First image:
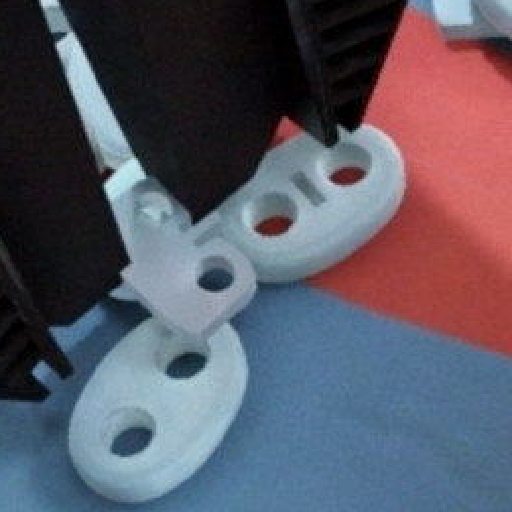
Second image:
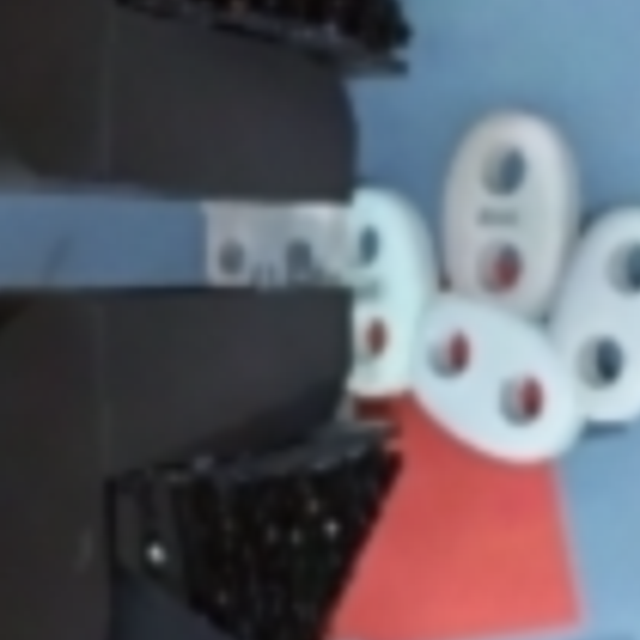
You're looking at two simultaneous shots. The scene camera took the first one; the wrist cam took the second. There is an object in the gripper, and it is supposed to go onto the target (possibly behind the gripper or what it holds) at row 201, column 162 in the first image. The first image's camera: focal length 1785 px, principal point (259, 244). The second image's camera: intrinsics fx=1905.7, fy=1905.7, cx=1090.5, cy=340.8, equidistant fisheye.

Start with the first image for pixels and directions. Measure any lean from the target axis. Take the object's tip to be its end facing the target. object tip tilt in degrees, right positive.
-4
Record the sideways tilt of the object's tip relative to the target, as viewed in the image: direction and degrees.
Left, 4°
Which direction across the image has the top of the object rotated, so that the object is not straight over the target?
Right
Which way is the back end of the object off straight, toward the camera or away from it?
Toward the camera, by 7°.
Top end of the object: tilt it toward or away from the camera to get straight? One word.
away
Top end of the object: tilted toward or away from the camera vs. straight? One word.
toward
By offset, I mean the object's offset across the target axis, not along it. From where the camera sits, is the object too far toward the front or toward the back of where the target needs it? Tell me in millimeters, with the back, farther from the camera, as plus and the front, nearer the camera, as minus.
-9.7 mm
